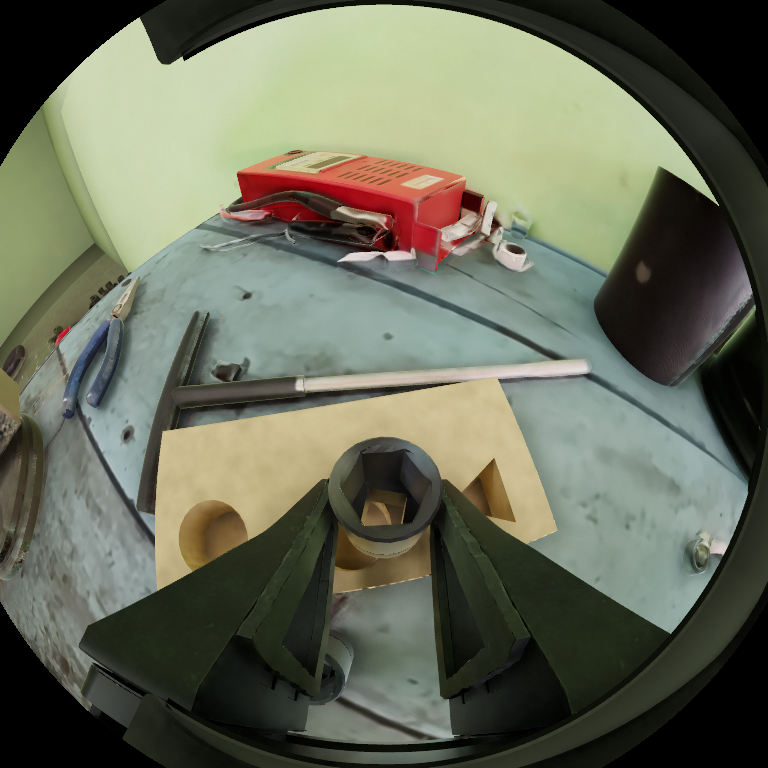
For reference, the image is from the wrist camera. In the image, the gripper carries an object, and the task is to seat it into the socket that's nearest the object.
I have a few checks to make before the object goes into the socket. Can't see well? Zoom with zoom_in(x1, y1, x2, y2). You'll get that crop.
zoom_in(250, 410, 510, 670)
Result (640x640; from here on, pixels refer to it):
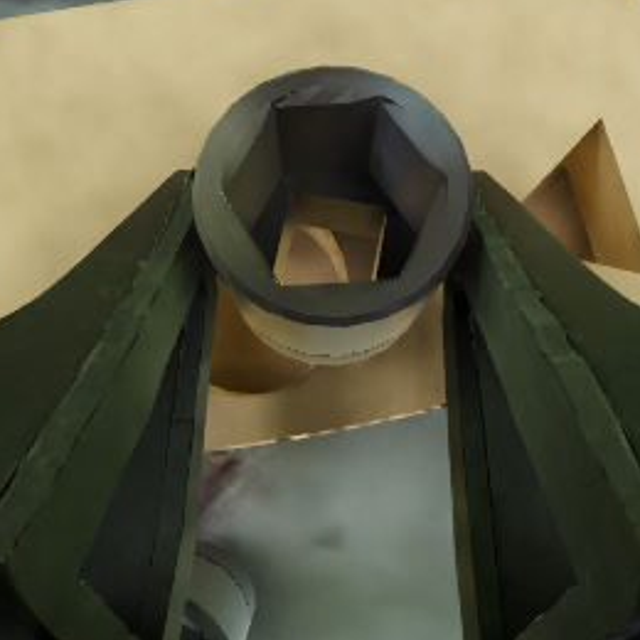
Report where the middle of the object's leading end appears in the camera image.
(329, 271)
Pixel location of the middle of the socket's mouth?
(236, 288)
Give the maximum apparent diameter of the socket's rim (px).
222 px
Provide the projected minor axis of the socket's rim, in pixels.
213 px
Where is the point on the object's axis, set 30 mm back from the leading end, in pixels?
(332, 210)
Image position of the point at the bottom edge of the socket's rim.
(233, 397)
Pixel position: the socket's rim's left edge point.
(127, 281)
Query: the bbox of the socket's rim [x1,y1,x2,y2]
[126, 183, 348, 397]
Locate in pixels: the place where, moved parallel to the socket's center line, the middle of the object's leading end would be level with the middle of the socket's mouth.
(328, 275)
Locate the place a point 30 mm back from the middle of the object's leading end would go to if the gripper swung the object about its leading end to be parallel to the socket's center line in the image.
(331, 233)
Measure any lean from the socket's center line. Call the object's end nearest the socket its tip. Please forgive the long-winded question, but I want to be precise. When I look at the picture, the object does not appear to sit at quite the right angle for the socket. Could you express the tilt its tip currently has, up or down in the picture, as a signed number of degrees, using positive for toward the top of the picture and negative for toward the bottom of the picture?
-5°
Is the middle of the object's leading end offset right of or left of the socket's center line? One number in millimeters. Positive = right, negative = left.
14
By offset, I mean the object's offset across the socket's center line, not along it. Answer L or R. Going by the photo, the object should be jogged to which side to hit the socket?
L
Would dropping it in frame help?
Yes
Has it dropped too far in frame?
No
